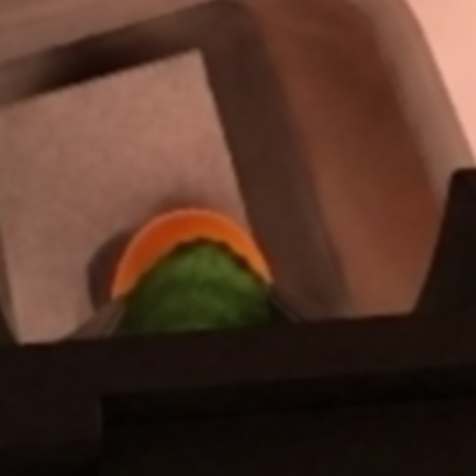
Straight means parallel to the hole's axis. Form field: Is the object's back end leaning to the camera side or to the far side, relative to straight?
The back end leans 5° to the camera side.
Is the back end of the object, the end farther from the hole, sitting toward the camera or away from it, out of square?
Toward the camera
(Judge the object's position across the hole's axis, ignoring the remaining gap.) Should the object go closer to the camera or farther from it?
Farther
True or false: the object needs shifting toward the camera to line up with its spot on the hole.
False
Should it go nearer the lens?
No
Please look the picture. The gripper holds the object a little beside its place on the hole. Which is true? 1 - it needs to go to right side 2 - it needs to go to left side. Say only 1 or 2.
2
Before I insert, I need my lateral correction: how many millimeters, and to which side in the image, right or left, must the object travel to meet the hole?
10 mm, left
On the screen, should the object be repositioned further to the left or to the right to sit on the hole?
It should be repositioned further to the left.
